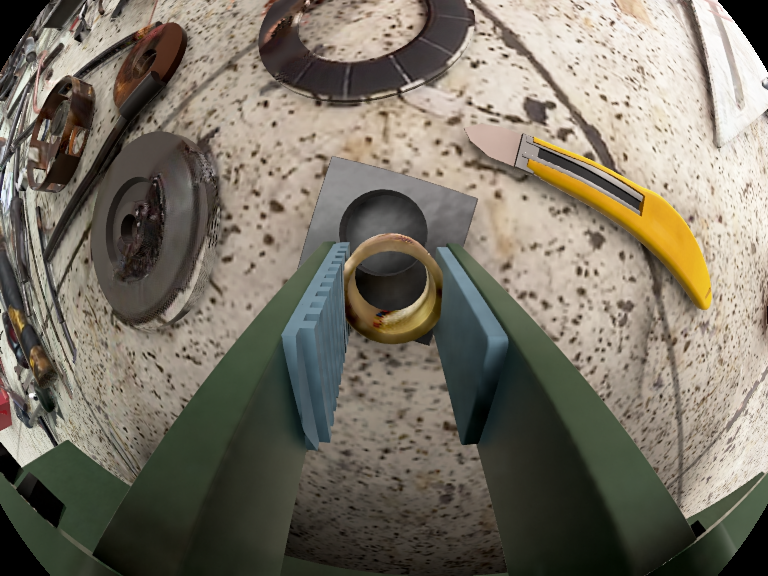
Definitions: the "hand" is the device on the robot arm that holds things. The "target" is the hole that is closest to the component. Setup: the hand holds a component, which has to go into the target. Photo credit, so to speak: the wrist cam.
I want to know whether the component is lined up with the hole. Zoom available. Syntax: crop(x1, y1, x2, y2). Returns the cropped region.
crop(250, 100, 530, 380)
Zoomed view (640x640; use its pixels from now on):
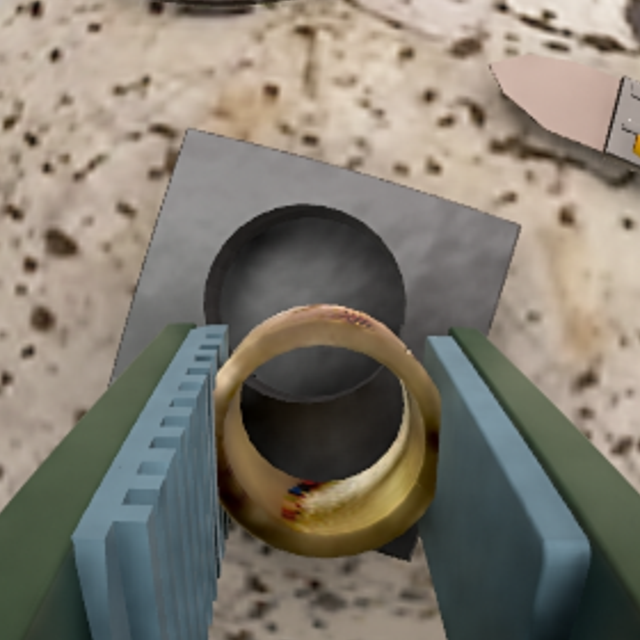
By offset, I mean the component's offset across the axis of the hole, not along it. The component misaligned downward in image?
Yes
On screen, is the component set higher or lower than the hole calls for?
lower
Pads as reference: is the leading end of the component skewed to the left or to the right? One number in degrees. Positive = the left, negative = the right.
0
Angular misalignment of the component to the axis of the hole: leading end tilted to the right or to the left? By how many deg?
5 degrees left
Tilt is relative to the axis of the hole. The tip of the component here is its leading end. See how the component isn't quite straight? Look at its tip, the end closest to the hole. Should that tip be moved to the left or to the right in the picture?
Right
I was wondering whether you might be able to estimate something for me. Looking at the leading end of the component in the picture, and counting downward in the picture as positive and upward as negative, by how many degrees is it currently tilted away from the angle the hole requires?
-8°
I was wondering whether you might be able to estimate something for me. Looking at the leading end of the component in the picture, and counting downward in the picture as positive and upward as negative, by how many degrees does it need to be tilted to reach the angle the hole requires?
+8°
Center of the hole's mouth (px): [303, 303]
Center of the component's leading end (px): [322, 406]
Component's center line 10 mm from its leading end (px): [323, 426]
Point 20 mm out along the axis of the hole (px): [285, 293]
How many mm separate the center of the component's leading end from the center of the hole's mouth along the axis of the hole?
Can't tell exactly when looking along the axis: about 0 to 10 mm. A look from the side would settle it.
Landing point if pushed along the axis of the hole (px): [325, 401]
